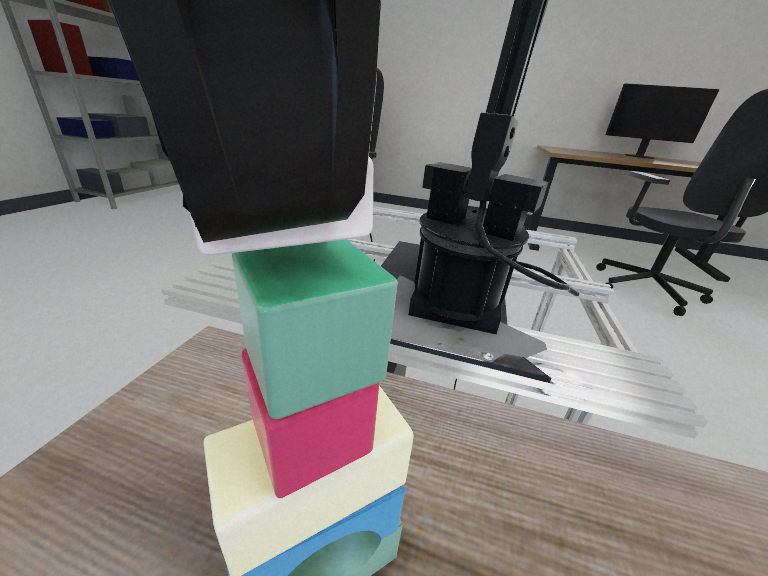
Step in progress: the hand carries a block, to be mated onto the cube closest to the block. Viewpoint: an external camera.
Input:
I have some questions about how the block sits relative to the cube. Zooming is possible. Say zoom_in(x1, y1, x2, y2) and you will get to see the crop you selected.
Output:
zoom_in(80, 40, 490, 450)
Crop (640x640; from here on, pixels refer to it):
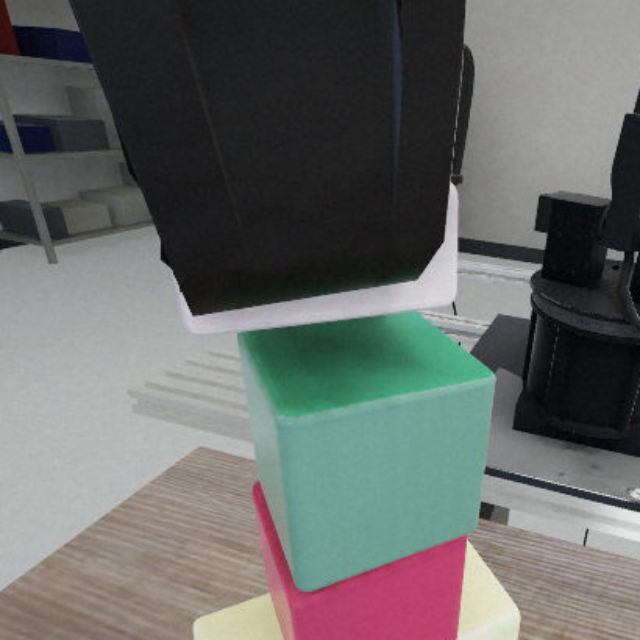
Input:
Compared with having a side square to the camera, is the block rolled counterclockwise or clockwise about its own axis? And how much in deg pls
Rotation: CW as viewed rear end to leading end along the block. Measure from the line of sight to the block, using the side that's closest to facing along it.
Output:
Counterclockwise, 12°
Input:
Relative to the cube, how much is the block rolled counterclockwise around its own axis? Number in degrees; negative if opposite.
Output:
-1
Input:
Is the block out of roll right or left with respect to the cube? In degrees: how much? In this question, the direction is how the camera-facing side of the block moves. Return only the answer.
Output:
Left, 1°
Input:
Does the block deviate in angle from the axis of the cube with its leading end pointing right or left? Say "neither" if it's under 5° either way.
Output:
neither
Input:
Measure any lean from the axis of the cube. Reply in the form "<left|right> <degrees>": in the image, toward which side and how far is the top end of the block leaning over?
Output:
left 2
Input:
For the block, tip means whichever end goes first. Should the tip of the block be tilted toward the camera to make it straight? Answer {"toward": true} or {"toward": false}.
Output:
{"toward": false}
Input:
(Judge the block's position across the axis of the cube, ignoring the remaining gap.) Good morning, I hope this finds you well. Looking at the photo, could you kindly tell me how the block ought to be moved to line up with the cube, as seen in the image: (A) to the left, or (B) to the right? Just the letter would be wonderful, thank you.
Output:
B
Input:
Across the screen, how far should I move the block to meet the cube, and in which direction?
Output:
6.6 mm to the right
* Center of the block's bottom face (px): (309, 295)
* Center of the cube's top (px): (361, 348)
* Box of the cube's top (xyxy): [233, 304, 503, 421]
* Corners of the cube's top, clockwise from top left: (233, 324), (413, 304), (503, 374), (275, 421)
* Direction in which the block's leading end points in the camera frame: [-0.02, 0.92, 0.39]
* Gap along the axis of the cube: 7.8 mm
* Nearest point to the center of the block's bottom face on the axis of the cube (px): (359, 296)
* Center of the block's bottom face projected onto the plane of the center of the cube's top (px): (313, 348)
